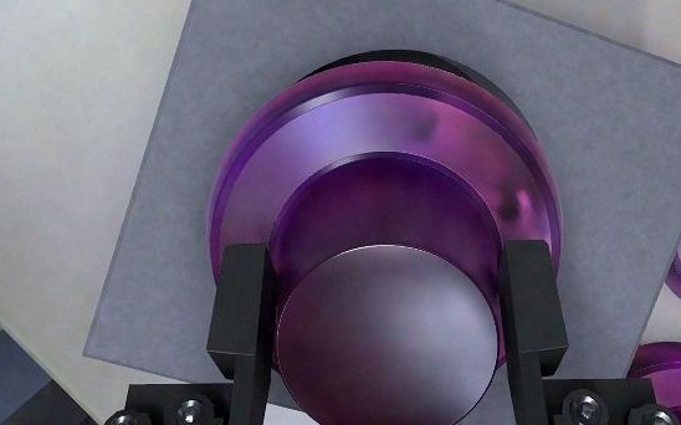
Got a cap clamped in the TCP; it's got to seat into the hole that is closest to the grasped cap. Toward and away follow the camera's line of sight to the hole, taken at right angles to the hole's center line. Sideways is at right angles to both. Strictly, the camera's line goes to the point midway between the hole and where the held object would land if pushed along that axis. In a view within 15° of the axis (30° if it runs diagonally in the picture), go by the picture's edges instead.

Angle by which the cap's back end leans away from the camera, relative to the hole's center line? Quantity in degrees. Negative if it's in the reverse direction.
+1

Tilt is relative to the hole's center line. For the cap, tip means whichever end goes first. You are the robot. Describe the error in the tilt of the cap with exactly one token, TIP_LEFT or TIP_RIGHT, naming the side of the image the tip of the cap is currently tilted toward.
TIP_RIGHT

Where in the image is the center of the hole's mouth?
[393, 211]

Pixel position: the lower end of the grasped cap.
[384, 237]

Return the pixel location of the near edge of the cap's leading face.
[304, 78]

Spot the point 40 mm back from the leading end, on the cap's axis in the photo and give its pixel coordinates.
[386, 328]

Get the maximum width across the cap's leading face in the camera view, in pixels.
355 px

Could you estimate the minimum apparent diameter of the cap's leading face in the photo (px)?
332 px

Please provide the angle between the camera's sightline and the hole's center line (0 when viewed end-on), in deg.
18°

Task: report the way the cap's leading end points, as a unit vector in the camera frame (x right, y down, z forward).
[0.01, -0.24, 0.97]

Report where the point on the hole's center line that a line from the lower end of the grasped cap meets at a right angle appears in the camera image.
[405, 233]

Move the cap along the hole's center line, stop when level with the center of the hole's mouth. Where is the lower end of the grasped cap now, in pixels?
[374, 215]

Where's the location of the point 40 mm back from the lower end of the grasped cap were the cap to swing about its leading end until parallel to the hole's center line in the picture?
[416, 309]
